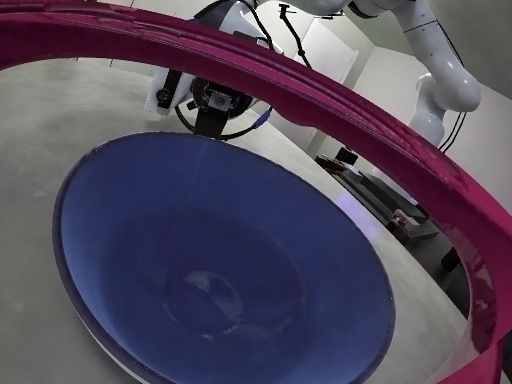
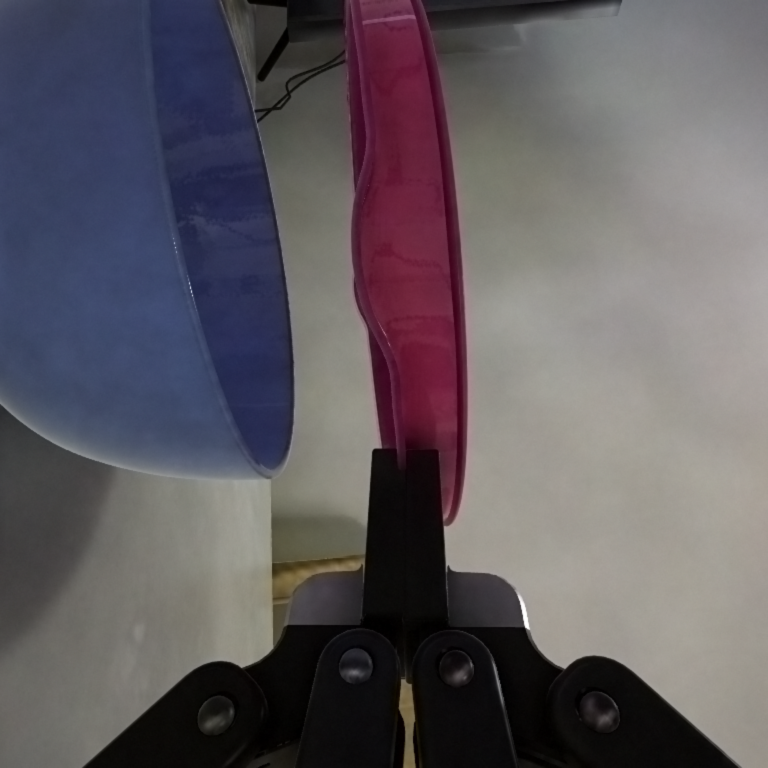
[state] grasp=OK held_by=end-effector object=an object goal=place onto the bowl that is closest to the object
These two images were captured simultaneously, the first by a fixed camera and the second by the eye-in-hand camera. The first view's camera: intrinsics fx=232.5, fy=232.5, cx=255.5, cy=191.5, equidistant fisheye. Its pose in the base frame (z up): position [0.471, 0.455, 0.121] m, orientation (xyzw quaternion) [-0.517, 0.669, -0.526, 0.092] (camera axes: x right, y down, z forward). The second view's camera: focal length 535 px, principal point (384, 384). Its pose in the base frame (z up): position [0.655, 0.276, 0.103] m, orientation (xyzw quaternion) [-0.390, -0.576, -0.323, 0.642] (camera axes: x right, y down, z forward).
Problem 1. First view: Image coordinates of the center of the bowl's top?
(256, 210)
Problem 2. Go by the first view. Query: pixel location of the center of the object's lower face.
(236, 128)
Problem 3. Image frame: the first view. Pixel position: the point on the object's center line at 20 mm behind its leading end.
(259, 73)
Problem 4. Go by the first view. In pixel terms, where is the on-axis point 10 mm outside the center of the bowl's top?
(267, 191)
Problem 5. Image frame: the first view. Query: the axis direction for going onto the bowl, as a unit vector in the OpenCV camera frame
[-0.42, 0.80, 0.43]
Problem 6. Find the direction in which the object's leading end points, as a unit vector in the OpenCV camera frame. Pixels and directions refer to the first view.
[-0.40, 0.81, 0.43]
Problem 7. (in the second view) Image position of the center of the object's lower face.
(351, 284)
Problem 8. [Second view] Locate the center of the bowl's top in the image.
(250, 234)
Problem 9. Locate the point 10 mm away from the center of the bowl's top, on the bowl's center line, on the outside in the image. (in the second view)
(283, 230)
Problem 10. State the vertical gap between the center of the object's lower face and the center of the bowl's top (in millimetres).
29 mm
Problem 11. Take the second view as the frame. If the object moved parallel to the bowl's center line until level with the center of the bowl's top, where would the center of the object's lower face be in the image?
(265, 295)
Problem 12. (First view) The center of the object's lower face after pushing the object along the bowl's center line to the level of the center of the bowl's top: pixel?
(207, 195)
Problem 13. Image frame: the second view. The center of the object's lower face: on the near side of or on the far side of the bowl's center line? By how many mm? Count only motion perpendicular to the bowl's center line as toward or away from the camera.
far side, 8 mm
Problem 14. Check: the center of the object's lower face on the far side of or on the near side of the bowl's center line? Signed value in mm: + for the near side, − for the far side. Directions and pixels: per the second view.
-8
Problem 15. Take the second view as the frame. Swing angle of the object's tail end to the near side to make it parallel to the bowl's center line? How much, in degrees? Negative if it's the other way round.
0.4
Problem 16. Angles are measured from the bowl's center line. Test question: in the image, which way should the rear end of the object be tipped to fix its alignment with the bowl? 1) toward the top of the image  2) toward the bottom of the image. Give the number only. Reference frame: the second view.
1
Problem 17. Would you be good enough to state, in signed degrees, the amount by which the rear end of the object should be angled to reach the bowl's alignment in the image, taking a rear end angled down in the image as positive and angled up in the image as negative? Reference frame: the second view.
-1.5°
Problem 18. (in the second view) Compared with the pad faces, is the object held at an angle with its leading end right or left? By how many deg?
left, 82.7°
